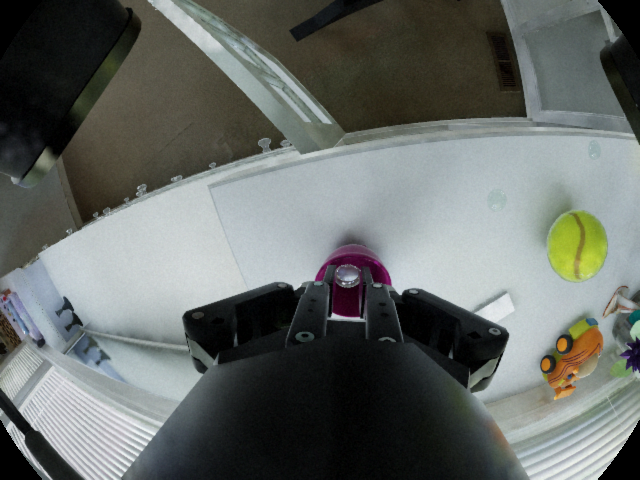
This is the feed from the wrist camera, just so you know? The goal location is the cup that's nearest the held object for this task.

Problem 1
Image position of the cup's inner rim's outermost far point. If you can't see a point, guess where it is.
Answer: (351,316)
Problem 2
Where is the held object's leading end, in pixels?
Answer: (347,273)
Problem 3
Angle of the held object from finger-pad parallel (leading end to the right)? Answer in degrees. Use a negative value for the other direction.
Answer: 0
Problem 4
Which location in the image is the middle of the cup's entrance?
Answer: (352,289)
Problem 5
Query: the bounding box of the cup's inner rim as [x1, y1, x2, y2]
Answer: [316, 257, 389, 316]
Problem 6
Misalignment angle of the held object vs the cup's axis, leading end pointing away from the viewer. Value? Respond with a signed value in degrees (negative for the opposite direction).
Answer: -8
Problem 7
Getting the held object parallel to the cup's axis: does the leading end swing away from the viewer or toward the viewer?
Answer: Away
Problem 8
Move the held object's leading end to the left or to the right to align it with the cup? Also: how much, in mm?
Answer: 3.9 mm right
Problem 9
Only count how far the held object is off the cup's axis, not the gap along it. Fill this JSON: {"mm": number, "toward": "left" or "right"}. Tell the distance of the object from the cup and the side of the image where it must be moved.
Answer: {"mm": 3.9, "toward": "right"}
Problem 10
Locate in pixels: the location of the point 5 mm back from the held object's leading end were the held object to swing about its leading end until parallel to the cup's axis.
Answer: (347,277)
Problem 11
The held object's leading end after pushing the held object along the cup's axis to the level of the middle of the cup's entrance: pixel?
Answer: (348,270)
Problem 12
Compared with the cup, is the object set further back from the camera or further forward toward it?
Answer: Further forward
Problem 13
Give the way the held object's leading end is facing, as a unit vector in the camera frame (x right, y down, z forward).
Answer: [0.11, -0.56, 0.82]
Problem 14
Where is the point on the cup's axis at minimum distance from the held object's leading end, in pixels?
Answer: (352,292)
